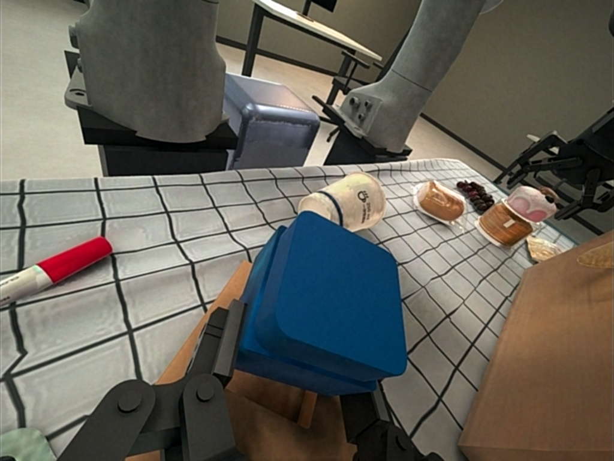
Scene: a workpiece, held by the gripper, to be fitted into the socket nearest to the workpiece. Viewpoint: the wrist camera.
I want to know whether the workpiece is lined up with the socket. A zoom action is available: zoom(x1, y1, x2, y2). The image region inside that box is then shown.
zoom(120, 181, 400, 461)
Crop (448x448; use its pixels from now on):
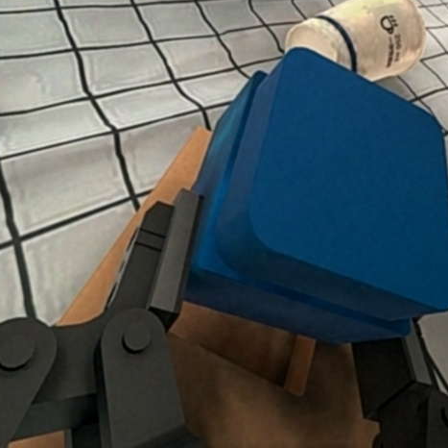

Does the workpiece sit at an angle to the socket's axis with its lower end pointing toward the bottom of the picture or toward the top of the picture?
up

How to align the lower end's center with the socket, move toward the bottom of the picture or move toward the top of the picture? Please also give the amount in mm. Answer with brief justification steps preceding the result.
Lower end at (272, 222), socket at (249, 257)
Gap along the axis ≈ 15.7 mm
Pushed straight in, it lands at (259, 241)
Its miss has a component of 17.8 px toward the top of the picture
Scale that way ≈ 2.61 px/mm
Offset = 17.8 / 2.61 = 6.8 mm
Final answer: down, 6.8 mm

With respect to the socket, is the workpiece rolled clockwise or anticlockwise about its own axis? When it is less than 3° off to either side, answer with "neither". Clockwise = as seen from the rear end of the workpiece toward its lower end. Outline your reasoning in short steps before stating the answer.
Across its lower end, its midline runs from (191, 192) to (344, 249)
Matched to the socket, that would run from (199, 176) to (341, 266)
So it's rolled about 12° anticlockwise
Final answer: anticlockwise
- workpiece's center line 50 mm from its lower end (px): (352, 172)
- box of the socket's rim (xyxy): [117, 155, 342, 398]
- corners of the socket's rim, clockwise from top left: (211, 155), (342, 223), (302, 398), (117, 305)
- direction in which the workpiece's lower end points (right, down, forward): [-0.49, 0.52, 0.70]
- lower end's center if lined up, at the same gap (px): (262, 239)
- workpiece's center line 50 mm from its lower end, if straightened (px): (329, 142)
